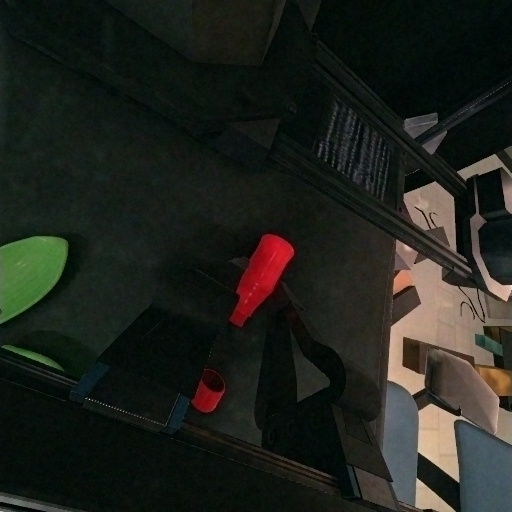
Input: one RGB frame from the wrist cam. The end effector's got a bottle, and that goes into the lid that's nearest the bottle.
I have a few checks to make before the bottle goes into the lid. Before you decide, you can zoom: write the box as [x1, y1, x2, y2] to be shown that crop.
[130, 230, 310, 410]
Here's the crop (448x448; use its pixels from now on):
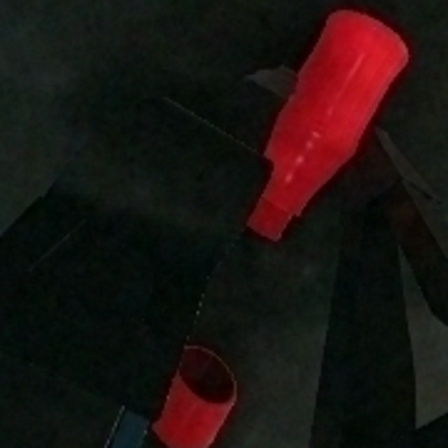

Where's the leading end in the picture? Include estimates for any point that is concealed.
(257, 225)

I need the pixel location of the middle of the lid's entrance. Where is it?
(206, 373)

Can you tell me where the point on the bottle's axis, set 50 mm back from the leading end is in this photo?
(339, 86)

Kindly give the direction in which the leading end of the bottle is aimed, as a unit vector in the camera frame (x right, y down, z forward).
[-0.52, 0.83, -0.20]

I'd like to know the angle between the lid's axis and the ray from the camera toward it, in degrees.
61 degrees

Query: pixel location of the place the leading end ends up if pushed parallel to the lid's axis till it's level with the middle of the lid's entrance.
(182, 347)

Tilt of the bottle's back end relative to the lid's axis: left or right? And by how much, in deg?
Left, 1 degree

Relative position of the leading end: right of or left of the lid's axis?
Left

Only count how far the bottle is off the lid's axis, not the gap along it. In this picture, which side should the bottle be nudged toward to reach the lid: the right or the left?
It should be nudged toward the right.

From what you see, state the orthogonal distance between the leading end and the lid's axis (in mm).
9.8 mm
